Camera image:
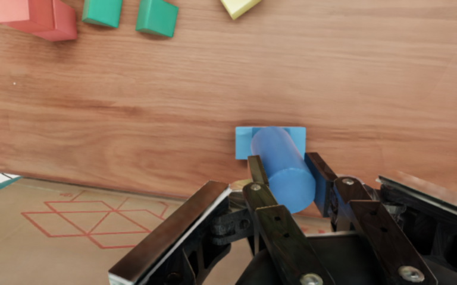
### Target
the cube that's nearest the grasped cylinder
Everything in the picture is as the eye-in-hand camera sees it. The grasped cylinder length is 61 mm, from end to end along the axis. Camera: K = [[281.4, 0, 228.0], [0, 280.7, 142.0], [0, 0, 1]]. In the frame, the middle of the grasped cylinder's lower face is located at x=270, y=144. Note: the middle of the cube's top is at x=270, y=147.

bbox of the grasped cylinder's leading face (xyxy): [250, 125, 291, 162]
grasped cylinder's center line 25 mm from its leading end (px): x=277, y=160
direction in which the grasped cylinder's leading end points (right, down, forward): [-0.03, -0.41, 0.91]
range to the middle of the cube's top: 21.6 cm
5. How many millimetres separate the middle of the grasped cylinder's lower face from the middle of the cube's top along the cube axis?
Hard to tell from nearly end-on: probably 0 to 12 mm. A side view would help.
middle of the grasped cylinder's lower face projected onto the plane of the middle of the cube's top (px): x=270, y=143
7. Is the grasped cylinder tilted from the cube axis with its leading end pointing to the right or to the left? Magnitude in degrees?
left, 8°
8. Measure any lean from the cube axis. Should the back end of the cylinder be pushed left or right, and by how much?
Left, 8°
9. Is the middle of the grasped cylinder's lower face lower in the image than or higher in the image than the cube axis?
higher
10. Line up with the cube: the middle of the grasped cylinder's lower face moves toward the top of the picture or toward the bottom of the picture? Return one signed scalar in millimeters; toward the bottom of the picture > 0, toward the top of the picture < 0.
+2.6
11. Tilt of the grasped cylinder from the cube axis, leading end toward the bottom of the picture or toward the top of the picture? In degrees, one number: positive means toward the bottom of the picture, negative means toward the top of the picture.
-20
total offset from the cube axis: 2.6 mm
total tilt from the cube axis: 22°
